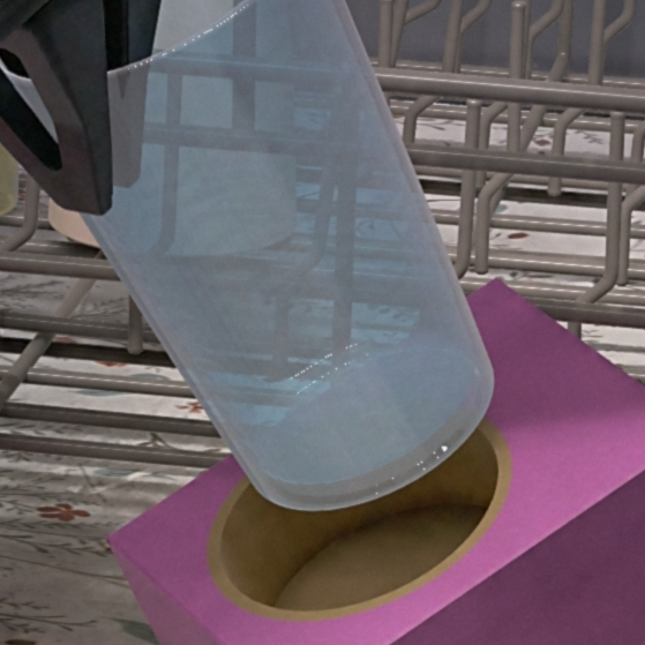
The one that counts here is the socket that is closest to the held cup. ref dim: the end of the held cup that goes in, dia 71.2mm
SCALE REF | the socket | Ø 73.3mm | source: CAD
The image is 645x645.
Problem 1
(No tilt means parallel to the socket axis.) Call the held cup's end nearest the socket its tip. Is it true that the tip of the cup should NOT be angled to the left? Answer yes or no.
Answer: no
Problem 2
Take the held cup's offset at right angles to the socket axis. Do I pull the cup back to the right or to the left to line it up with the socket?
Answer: left
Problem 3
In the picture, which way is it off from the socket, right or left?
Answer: right
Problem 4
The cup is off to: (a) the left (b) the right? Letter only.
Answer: b
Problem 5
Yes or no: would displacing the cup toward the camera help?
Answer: Yes
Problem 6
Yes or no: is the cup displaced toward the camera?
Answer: No
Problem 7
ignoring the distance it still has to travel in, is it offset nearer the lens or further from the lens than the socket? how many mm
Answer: further from the lens, 16.3 mm
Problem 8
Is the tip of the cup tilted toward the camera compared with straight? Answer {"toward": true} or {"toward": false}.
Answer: {"toward": true}
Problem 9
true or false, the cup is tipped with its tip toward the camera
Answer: true
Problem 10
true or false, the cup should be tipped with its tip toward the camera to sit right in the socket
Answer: false
